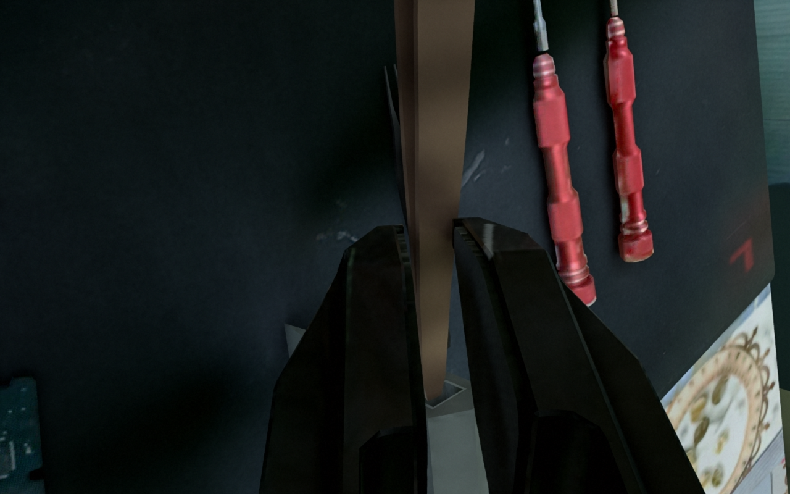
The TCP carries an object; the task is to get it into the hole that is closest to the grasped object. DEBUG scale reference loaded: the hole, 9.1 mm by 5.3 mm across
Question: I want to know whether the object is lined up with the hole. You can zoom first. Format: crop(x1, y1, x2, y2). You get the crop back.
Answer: crop(330, 230, 520, 420)
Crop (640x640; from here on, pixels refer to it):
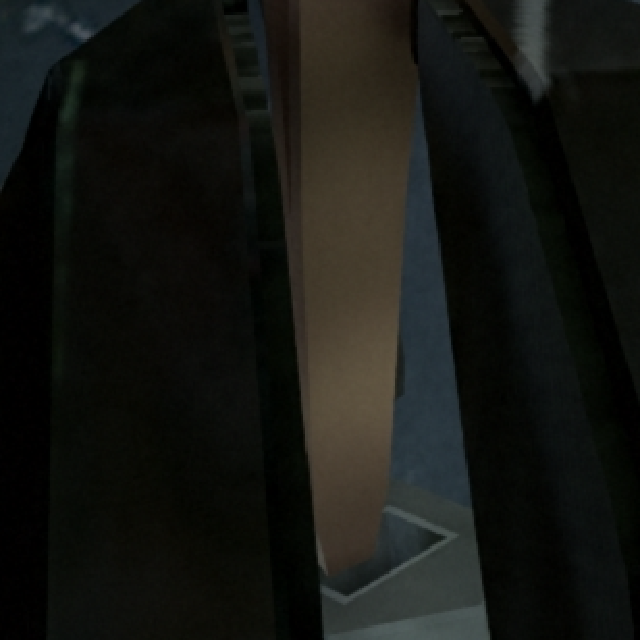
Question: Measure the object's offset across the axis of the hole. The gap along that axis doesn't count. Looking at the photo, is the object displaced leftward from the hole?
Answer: Yes
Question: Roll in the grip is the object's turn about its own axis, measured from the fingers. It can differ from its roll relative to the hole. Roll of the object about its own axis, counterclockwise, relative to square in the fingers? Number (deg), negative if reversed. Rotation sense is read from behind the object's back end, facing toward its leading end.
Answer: +26.9
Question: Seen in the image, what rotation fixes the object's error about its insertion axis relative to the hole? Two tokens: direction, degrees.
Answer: anticlockwise 14.7
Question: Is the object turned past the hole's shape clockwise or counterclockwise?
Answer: clockwise
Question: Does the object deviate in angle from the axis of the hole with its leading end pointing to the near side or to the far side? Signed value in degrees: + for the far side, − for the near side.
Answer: +17.4
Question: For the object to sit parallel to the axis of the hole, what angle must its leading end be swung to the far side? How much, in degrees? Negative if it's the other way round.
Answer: -17.4
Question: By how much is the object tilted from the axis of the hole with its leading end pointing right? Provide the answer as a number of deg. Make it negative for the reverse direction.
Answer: -3.5
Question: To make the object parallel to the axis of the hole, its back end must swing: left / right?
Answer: left
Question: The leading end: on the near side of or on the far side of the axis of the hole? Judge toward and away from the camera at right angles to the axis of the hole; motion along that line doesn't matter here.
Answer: near side
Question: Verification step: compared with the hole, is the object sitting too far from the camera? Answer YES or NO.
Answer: NO
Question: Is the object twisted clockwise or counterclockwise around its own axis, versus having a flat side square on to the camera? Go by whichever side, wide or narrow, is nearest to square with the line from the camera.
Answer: counterclockwise
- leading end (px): (340, 554)
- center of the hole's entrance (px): (367, 552)
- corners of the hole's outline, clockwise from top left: (287, 568), (386, 511), (447, 537), (347, 597)
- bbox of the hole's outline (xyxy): [287, 511, 447, 597]
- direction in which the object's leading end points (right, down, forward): [0.03, 0.83, 0.56]
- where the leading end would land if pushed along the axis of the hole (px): (342, 572)
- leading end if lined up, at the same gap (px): (366, 534)
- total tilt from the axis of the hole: 17.7°
